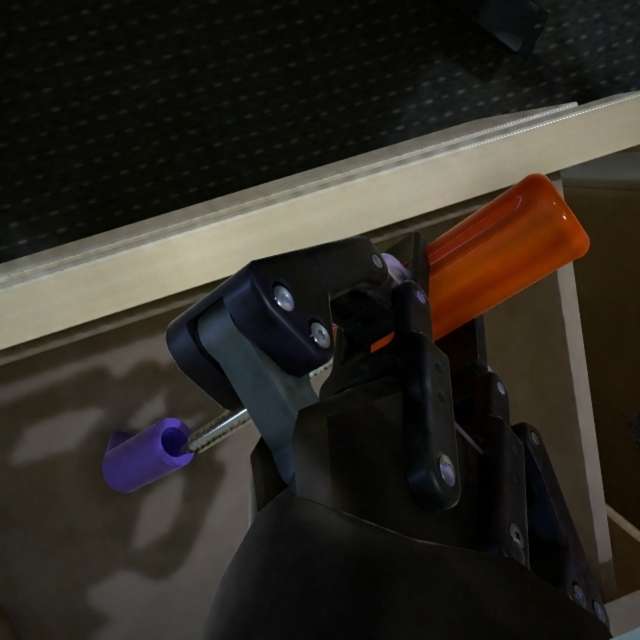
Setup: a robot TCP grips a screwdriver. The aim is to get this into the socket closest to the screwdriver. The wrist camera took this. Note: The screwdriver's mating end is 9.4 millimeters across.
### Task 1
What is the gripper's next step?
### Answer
Swing the screwdriver's back end 3.6° toward the bottom of the picture and 5.7° to the near side, pivoting on its leading end. Shift the screwdriver 6.1 mm toward the top of the picture and 5.4 mm to the far side. Then slide it straight in.
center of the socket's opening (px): [174, 441]
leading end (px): [180, 453]
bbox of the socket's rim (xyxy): [161, 427, 187, 457]
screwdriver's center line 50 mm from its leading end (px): [254, 406]
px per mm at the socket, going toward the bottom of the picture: 2.1
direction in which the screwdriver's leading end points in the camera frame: [-0.74, 0.51, 0.44]
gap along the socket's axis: 6.5 mm
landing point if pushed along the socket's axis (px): [171, 458]
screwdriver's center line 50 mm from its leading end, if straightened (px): [251, 416]
